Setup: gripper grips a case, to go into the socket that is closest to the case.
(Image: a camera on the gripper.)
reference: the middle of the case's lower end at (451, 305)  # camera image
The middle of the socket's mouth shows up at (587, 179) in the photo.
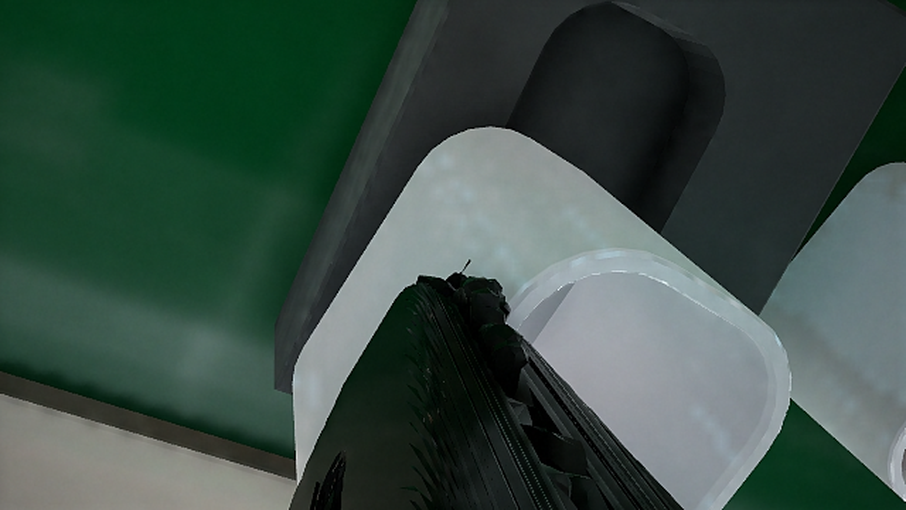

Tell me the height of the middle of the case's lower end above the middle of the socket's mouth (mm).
12.2 mm
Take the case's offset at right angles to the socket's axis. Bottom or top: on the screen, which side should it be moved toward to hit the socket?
top
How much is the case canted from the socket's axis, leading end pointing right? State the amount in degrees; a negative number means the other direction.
0
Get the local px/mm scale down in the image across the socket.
7.2
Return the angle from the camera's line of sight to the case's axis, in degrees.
26°
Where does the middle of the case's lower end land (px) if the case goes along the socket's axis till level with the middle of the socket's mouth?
(434, 270)
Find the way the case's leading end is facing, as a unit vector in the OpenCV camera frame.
[-0.19, -0.35, 0.92]
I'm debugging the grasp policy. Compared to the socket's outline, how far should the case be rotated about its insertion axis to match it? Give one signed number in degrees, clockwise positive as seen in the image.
-8°
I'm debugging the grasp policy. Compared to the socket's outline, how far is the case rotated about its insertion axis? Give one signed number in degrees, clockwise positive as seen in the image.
8°
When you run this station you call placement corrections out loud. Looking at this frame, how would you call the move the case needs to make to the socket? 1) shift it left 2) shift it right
2
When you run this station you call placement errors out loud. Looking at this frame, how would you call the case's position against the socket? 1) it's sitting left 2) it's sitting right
1
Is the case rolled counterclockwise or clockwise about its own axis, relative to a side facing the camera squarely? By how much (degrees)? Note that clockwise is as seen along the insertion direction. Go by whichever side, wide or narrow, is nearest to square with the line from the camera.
counterclockwise, 34°
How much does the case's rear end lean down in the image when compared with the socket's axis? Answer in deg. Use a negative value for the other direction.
1
